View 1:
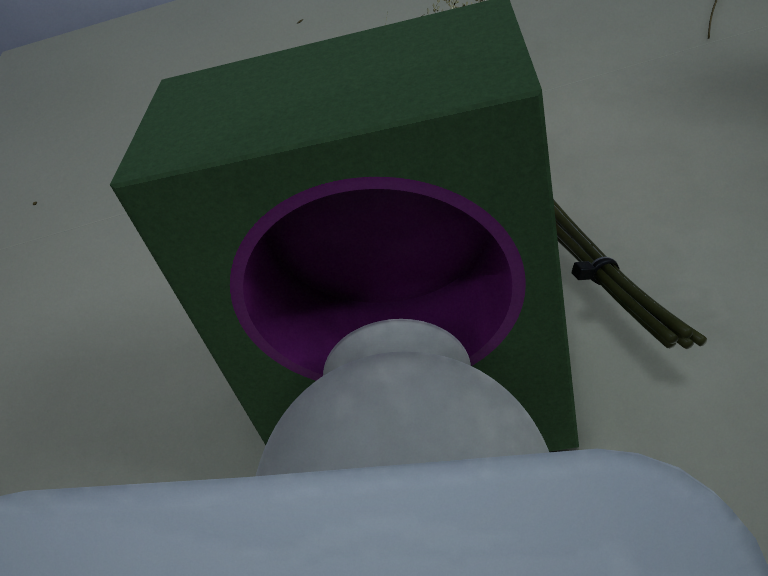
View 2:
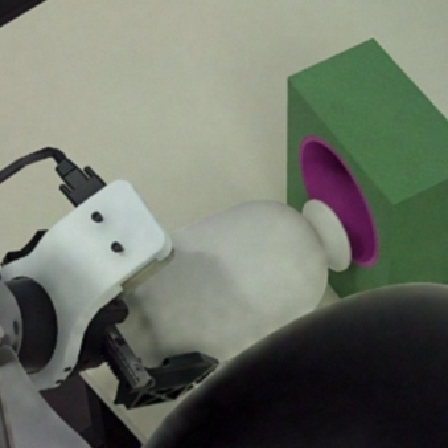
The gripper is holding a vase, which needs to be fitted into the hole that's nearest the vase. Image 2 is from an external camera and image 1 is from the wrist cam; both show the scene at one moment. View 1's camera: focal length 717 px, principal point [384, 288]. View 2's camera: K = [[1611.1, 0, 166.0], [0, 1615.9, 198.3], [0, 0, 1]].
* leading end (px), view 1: [397, 375]
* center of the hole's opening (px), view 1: [377, 298]
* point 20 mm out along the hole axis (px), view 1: [377, 349]
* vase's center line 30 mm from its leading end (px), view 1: [401, 450]
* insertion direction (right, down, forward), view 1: [0.00, -0.67, 0.74]
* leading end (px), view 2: [328, 234]
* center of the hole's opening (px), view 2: [337, 202]
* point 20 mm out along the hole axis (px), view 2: [308, 216]
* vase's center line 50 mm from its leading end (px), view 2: [258, 267]
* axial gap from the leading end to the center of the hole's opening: 5.0 mm
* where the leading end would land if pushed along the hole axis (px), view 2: [335, 231]
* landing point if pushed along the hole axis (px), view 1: [396, 363]
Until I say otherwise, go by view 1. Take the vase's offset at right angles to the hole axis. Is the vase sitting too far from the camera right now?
Yes
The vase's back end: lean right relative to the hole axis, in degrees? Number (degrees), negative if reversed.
1
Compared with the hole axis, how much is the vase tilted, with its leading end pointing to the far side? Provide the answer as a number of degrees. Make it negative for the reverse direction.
6
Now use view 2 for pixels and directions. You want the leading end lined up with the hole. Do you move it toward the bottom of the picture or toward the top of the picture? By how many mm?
up, 14.6 mm
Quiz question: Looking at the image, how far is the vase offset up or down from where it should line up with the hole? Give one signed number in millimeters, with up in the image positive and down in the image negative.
-14.6 mm
